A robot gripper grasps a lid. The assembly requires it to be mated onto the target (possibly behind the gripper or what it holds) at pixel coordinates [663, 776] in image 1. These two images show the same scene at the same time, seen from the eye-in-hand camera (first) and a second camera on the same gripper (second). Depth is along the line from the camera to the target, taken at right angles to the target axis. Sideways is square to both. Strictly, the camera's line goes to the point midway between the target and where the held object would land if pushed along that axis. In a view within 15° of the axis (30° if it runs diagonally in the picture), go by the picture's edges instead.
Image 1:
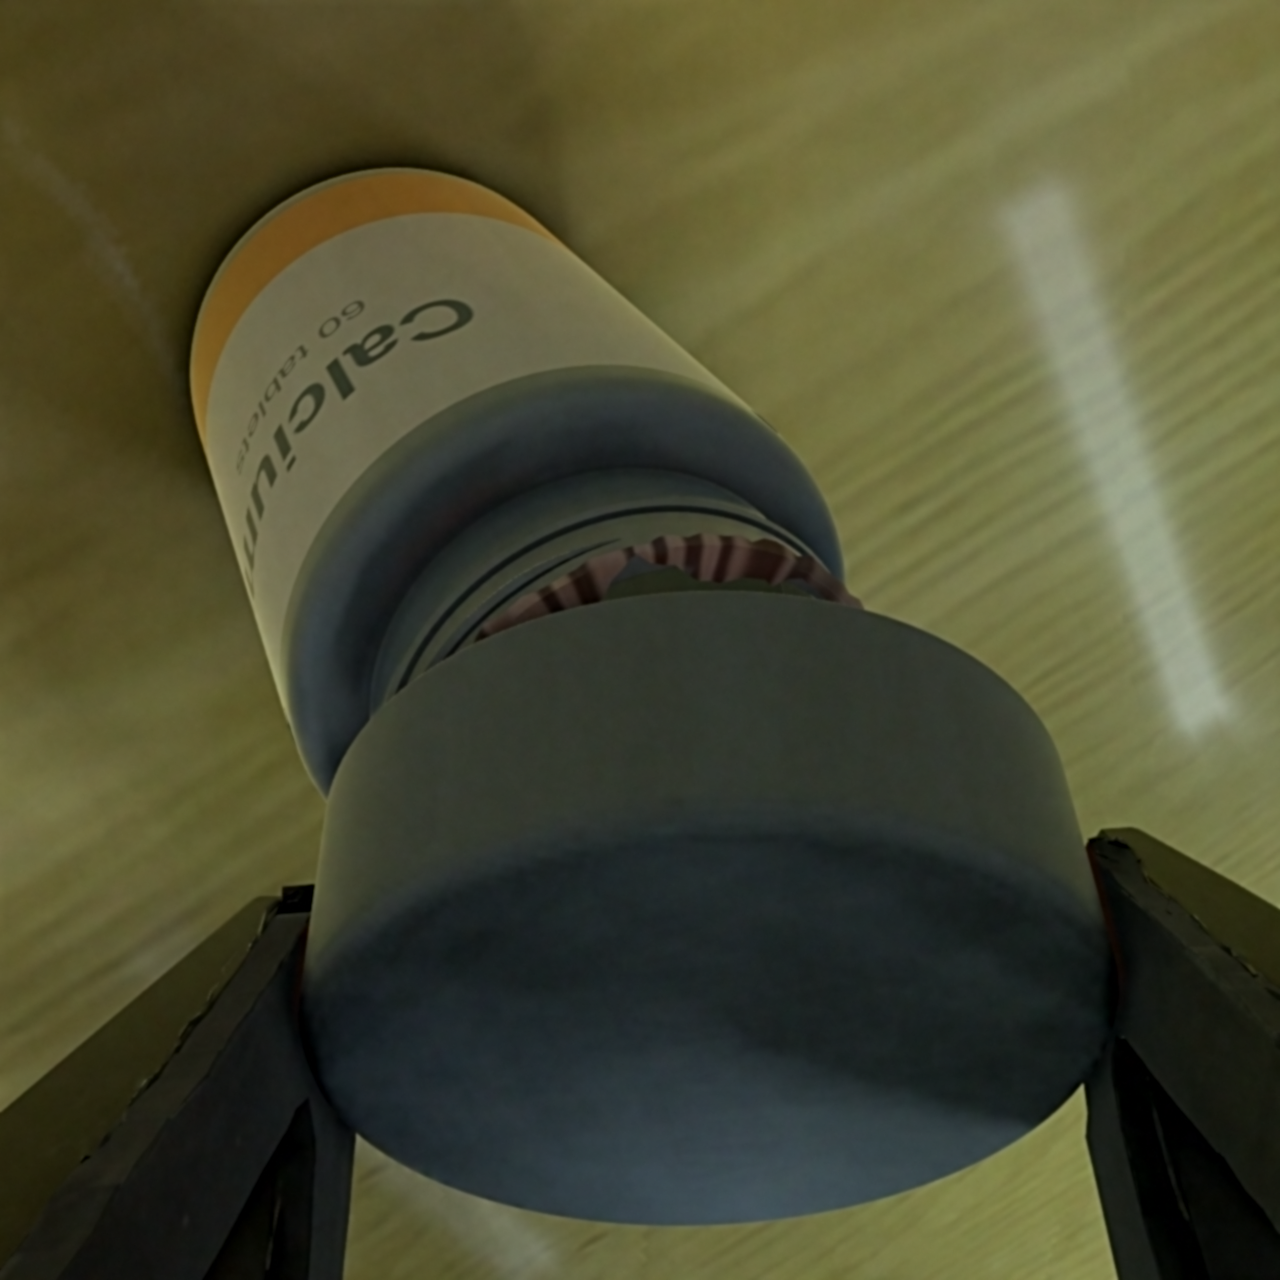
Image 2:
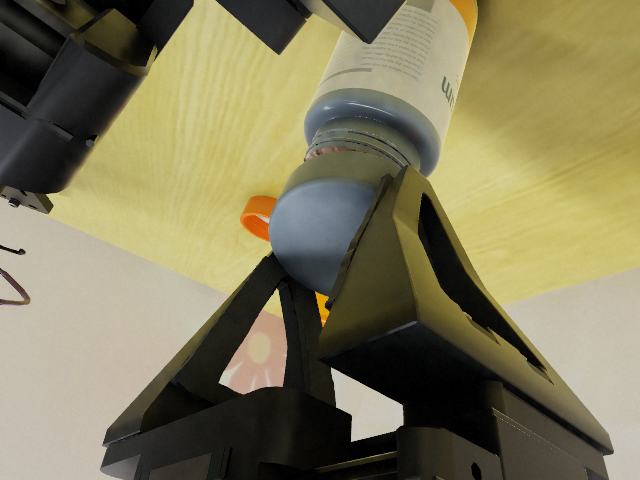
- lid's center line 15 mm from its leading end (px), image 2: [344, 244]
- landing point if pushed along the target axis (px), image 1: [638, 761]
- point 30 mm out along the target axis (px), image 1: [846, 1056]
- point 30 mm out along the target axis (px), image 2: [328, 263]
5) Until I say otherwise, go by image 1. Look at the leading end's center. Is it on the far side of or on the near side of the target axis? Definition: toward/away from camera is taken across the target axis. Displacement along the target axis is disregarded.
near side
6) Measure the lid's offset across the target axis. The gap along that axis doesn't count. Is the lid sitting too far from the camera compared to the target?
No
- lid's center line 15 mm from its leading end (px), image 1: [707, 1048]
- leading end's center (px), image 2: [353, 216]
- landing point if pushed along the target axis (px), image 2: [362, 189]
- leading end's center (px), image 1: [695, 851]
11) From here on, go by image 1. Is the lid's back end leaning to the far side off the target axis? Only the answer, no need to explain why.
yes
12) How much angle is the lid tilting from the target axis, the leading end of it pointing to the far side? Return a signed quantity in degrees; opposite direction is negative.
-5
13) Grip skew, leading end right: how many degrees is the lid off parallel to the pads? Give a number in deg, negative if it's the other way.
1
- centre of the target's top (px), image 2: [354, 187]
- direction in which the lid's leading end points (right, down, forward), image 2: [0.23, -0.63, 0.74]
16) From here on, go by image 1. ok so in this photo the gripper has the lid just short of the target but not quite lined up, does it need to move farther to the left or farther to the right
farther to the right
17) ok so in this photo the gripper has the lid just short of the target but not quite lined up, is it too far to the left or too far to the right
too far to the left
